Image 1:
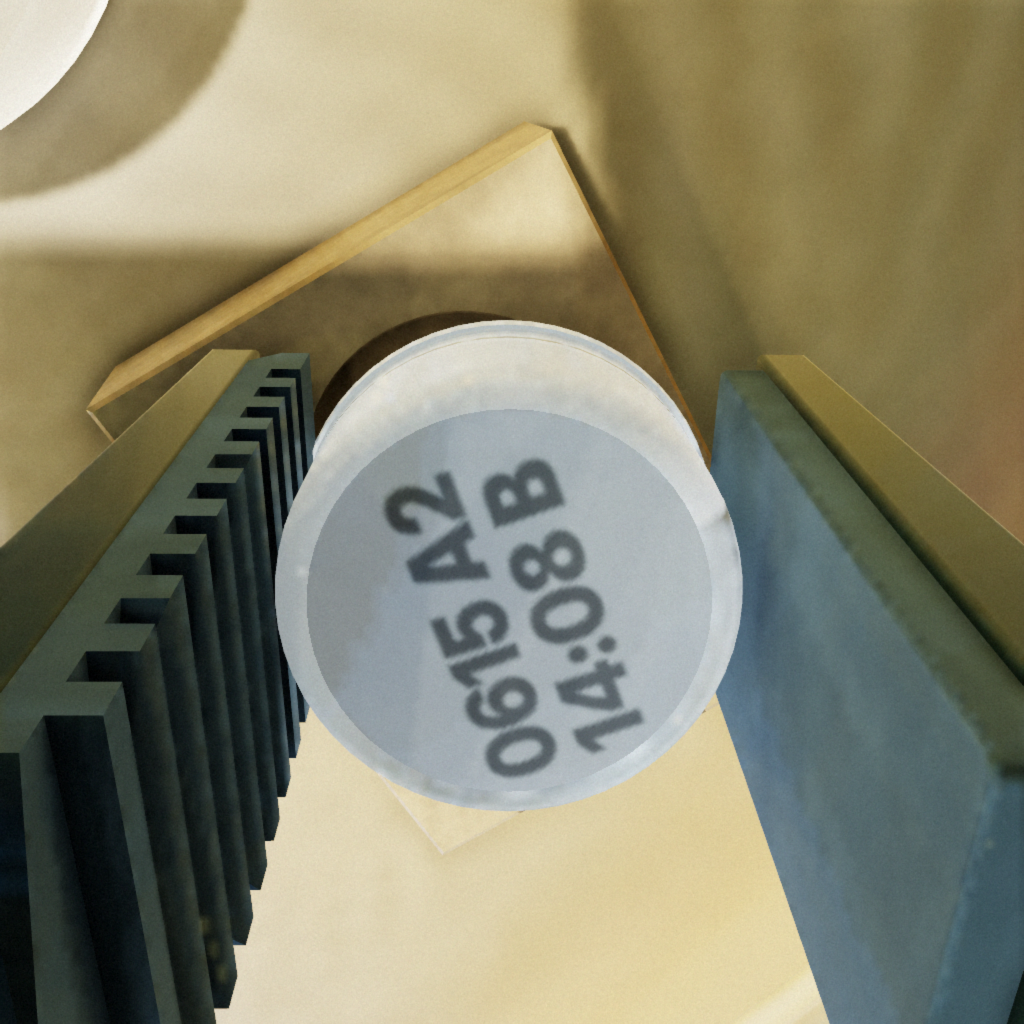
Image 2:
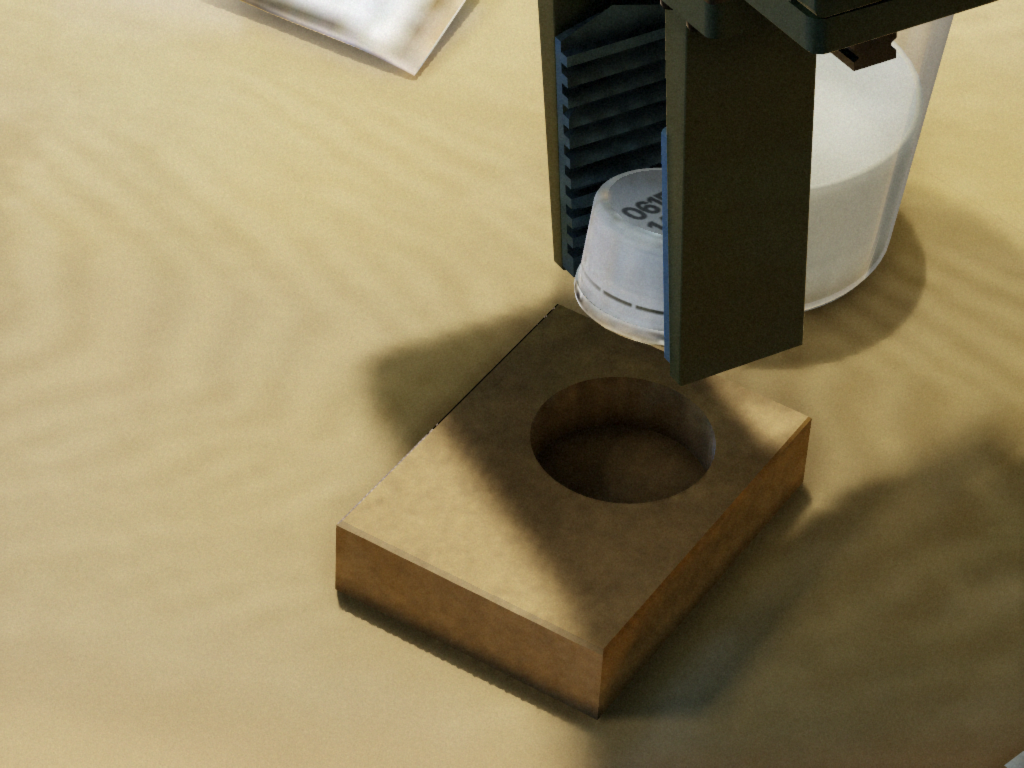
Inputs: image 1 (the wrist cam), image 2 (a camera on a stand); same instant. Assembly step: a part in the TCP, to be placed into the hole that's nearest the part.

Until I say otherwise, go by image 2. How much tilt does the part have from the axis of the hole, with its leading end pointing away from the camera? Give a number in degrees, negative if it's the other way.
-12
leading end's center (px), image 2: [665, 304]
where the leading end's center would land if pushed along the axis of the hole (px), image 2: [653, 430]
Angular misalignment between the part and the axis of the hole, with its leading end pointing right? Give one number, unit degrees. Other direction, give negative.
-3
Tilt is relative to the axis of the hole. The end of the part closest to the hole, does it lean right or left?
It leans left.
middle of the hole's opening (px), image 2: [623, 439]
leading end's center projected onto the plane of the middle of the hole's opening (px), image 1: [463, 408]
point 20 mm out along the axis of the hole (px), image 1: [485, 541]
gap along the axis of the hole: 29.5 mm
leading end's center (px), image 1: [506, 523]
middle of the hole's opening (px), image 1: [460, 461]
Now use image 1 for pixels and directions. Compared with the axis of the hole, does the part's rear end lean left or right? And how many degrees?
left, 5°
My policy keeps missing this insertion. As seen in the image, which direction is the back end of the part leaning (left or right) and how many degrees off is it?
Left, 5 degrees
